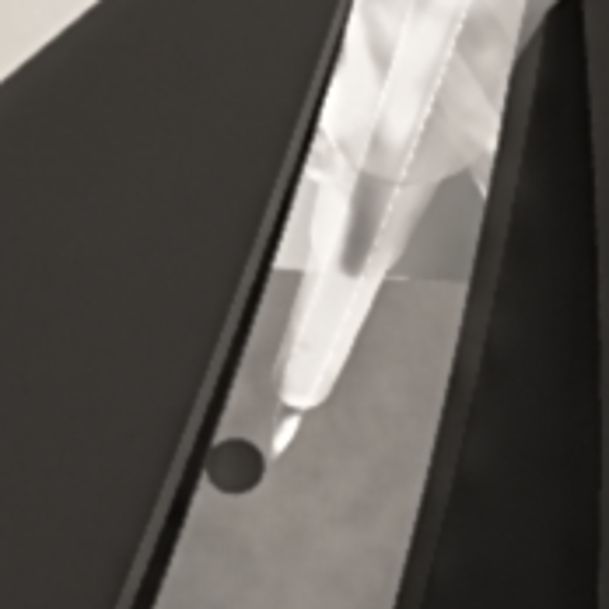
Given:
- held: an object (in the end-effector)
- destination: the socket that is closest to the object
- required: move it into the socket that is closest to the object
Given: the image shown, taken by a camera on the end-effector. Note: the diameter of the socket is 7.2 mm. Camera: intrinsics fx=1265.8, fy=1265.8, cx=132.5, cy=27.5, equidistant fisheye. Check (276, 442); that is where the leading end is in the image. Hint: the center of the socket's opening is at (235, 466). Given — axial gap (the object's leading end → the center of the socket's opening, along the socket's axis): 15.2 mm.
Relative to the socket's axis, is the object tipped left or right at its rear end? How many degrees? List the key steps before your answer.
Leading end at (276, 442)
50 mm back along its center line: (370, 197)
If it were straight, that would be at (308, 233)
The difference has a component of 59.9 px right
At about 13.37 px/mm, that's 59.9 / 13.37 = 4.5 mm
Its rear end leans asin(4.5 / 50) = 5° that way, so its leading end points left
Final answer: 5 degrees right
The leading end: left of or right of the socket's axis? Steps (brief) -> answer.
Leading end at (276, 442), socket at (235, 466)
Gap along the axis ≈ 15.2 mm
Pushed straight in, it lands at (270, 480)
Its miss has a component of 37.1 px right
Scale that way ≈ 8.34 px/mm
Offset = 37.1 / 8.34 = 4.4 mm
Final answer: right
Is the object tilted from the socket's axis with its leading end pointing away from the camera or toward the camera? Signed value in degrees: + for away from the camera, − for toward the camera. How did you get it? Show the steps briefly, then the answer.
If it were straight, the object would be seen about 18° from end-on
It's seen about 23° from end-on
Its rear end leans 23 - 18 = 5° away from the camera, so its leading end points toward the camera
Final answer: -5
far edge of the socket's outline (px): (238, 437)
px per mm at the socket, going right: 8.3
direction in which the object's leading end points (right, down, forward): [-0.05, 0.64, 0.76]
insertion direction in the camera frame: [0.05, 0.60, 0.80]
